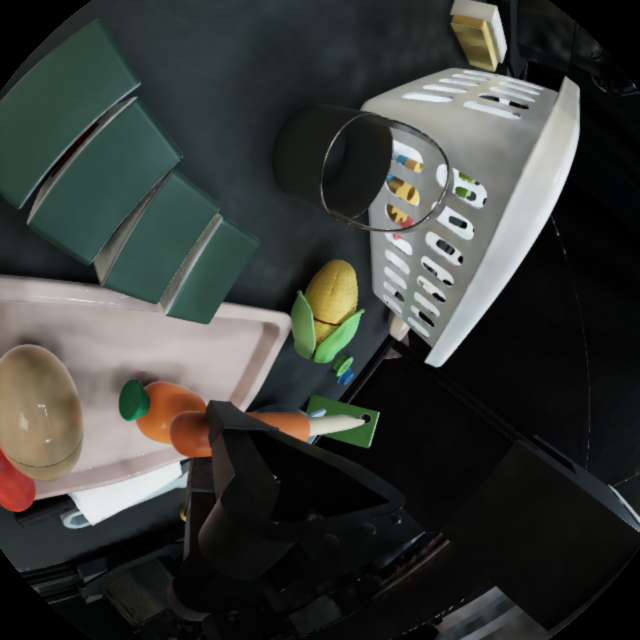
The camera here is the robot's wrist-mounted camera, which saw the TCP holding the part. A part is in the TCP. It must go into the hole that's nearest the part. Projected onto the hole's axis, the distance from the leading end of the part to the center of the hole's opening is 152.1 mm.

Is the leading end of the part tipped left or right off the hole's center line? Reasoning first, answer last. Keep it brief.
Leading end at (357, 419)
50 mm back along its center line: (322, 425)
If it were straight, that would be at (350, 420)
The difference has a component of 28.6 px left
At about 1.5 px/mm, that's 28.6 / 1.5 = 19.1 mm
Its tail end leans asin(19.1 / 50) = 22° that way, so its leading end points right
Answer: Right
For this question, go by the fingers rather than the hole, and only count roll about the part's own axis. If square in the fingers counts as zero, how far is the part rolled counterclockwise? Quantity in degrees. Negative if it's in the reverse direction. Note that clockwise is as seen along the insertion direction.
20
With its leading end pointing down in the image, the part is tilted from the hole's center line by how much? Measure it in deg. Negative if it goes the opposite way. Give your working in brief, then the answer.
Leading end at (357, 419)
50 mm back along its center line: (322, 425)
If it were straight, that would be at (350, 420)
The difference has a component of 4.7 px down in the image
At about 1.48 px/mm, that's 4.7 / 1.48 = 3.2 mm
Its tail end leans asin(3.2 / 50) = 4° that way, so its leading end points up in the image
Answer: -4
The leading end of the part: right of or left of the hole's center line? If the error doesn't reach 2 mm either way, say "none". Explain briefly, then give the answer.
Leading end at (357, 419), hole at (365, 418)
Gap along the axis ≈ 152.1 mm
Pushed straight in, it lands at (369, 419)
Its miss has a component of 3.2 px right
Scale that way ≈ 0.73 px/mm
Offset = 3.2 / 0.73 = 4.4 mm
Answer: Right
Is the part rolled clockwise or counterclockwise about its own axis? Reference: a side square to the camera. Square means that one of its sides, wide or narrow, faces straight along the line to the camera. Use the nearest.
Clockwise
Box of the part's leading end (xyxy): [350, 415, 365, 424]
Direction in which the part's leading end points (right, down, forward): [0.59, 0.23, 0.77]
